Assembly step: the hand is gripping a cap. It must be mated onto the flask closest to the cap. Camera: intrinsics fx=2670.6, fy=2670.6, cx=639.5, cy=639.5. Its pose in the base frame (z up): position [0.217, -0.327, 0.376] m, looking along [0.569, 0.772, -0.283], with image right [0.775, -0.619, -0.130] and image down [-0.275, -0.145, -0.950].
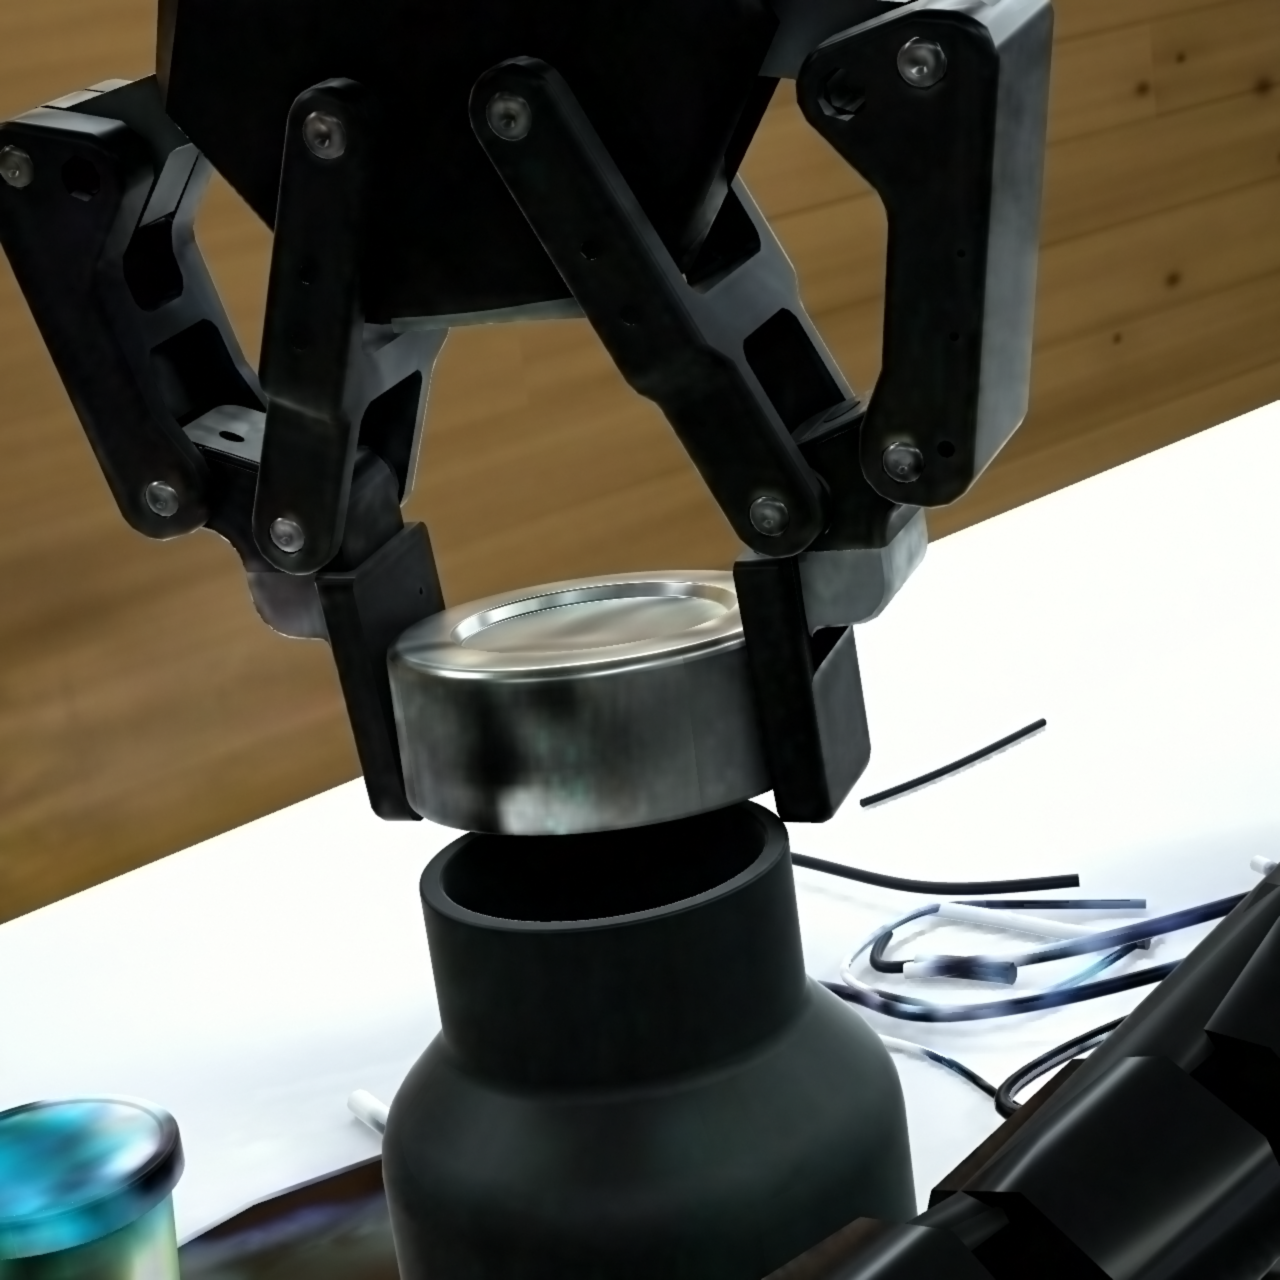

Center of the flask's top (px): [603, 854]
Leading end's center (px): [613, 771]
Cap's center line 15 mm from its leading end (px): [599, 665]
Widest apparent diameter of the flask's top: 373 px
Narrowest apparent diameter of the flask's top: 134 px
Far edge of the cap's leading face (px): [605, 720]
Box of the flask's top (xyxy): [418, 787, 787, 930]
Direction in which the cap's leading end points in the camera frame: [0.12, 0.97, 0.22]
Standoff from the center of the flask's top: 5.0 mm
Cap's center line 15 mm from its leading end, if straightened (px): [598, 667]
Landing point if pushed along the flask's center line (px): [618, 805]
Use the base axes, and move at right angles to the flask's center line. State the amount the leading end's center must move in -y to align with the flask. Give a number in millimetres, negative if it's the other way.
12.7
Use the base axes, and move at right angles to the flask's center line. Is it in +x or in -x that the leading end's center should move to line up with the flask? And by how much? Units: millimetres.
12.6 mm -x
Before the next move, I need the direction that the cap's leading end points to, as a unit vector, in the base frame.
[-0.04, -0.05, -1.00]
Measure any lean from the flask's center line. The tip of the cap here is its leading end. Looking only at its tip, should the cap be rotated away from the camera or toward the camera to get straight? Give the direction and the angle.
Away from the camera, 4°
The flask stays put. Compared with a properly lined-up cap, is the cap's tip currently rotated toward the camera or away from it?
The tip is rotated 4° toward the camera.
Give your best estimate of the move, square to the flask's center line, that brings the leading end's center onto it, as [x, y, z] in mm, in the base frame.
[-12.6, -12.7, 0.0]
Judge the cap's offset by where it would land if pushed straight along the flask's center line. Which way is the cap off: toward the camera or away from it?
Away from the camera, 17.6 mm.
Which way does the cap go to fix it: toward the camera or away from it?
Toward the camera, 17.6 mm.
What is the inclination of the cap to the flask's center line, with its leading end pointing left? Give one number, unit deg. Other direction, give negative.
1
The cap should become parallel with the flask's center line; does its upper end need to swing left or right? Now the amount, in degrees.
1° left
